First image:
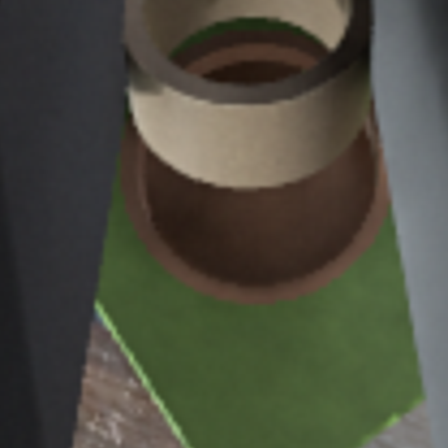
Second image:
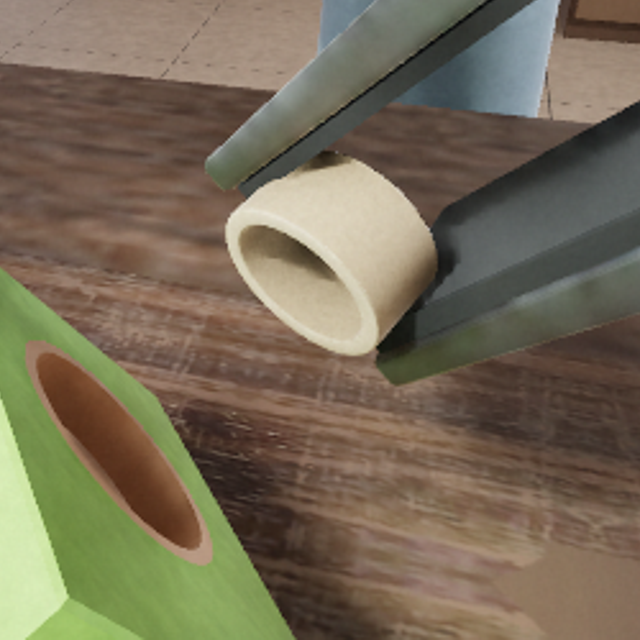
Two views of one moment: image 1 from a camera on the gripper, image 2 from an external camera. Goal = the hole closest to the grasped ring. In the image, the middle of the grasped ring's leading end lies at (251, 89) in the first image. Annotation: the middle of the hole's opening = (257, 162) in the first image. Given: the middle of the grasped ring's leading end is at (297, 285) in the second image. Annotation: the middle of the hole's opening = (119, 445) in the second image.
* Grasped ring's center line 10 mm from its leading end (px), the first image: (247, 10)
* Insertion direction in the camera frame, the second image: [-0.74, 0.67, 0.02]
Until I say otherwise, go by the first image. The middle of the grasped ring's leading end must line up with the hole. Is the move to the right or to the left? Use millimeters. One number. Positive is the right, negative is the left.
-0.2
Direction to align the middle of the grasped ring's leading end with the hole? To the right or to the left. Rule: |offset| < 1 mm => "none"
none
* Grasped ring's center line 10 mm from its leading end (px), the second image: (352, 226)
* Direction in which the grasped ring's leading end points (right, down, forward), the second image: [-0.68, 0.61, -0.40]
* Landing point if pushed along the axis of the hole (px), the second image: (122, 442)
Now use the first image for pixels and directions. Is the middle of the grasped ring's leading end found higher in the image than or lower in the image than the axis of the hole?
Higher
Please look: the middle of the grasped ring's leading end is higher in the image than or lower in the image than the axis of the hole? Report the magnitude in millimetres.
Higher, 1.6 mm
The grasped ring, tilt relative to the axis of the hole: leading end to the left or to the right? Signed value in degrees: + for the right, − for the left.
0
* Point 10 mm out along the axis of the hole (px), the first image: (254, 143)
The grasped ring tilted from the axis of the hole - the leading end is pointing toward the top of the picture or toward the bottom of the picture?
Down
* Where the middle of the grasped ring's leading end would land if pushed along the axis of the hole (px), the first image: (259, 147)
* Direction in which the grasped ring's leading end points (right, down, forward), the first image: [0.01, 0.64, 0.77]
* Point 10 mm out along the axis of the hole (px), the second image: (189, 382)
